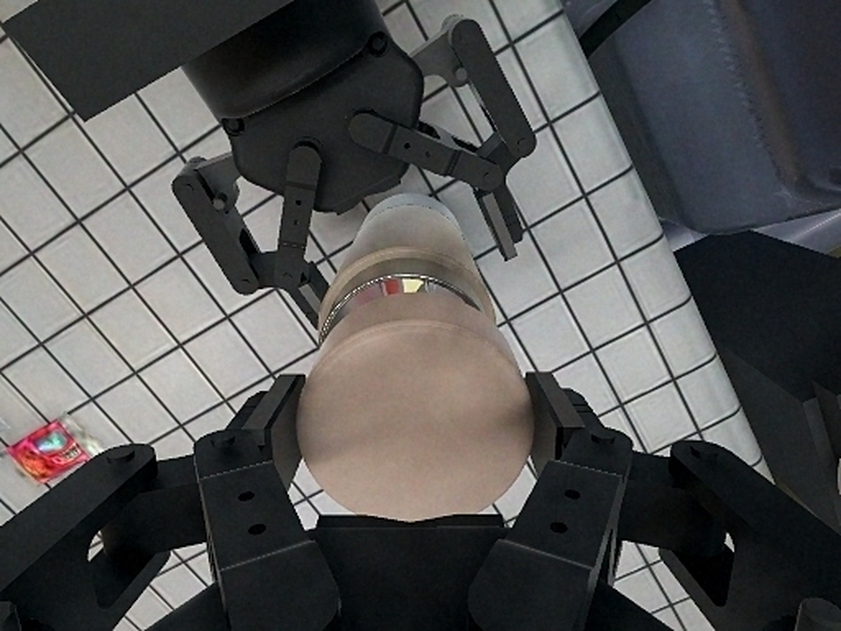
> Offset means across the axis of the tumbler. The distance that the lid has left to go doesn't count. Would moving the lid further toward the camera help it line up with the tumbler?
Yes

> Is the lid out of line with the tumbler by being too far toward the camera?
No

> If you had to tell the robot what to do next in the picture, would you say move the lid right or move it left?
I'd say move it left.
